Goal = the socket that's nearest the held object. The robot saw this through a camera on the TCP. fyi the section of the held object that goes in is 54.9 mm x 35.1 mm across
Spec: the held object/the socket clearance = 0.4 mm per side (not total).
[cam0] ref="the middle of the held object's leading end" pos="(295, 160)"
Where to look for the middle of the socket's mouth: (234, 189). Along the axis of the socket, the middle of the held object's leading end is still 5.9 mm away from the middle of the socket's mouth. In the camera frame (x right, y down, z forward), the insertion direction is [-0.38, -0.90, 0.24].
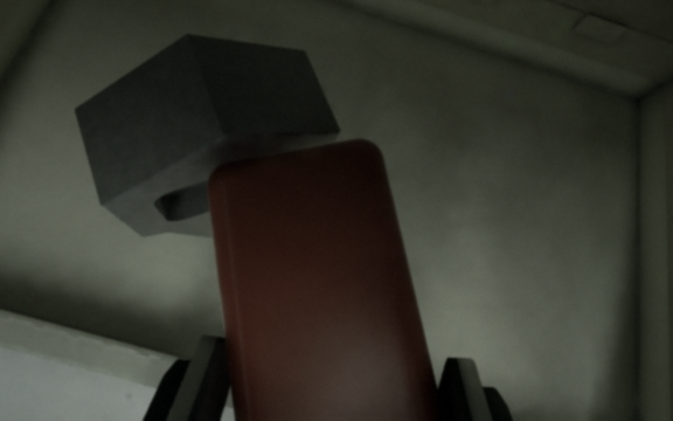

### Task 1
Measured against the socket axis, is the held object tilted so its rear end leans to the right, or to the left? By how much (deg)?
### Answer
left, 11°

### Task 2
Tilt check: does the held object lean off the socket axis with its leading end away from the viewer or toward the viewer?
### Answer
toward

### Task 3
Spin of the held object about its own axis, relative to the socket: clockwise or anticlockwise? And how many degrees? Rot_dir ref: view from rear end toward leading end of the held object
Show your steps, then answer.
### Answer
Across its leading end, its midline runs from (223, 173) to (365, 147)
Matched to the socket, that would run from (221, 169) to (363, 151)
So it's rolled about 11° anticlockwise
Answer: anticlockwise, 11°

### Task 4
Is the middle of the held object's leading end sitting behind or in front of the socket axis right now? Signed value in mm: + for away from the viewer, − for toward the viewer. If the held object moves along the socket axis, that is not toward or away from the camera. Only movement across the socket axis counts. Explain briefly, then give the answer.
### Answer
Leading end at (295, 160), socket at (234, 189)
Gap along the axis ≈ 5.9 mm
Pushed straight in, it lands at (288, 144)
Its miss has a component of 22.7 px toward the viewer
Scale that way ≈ 0.94 px/mm
Offset = 22.7 / 0.94 = 24.1 mm
Answer: -24.1

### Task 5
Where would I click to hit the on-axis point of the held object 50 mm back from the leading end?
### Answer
(322, 314)

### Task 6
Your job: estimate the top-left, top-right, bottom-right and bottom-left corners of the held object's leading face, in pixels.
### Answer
(211, 161), (368, 131), (363, 159), (234, 183)

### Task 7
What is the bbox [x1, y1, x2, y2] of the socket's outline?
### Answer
[148, 149, 306, 224]

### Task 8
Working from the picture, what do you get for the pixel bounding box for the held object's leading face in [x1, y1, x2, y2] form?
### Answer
[211, 131, 368, 183]

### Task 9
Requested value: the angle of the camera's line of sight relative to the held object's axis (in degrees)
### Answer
72°

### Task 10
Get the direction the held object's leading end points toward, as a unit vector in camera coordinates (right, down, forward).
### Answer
[-0.19, -0.95, 0.24]

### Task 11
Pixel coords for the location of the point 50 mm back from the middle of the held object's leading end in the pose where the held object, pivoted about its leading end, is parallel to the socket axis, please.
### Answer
(353, 304)

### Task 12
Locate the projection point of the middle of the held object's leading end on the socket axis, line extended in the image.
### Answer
(239, 203)
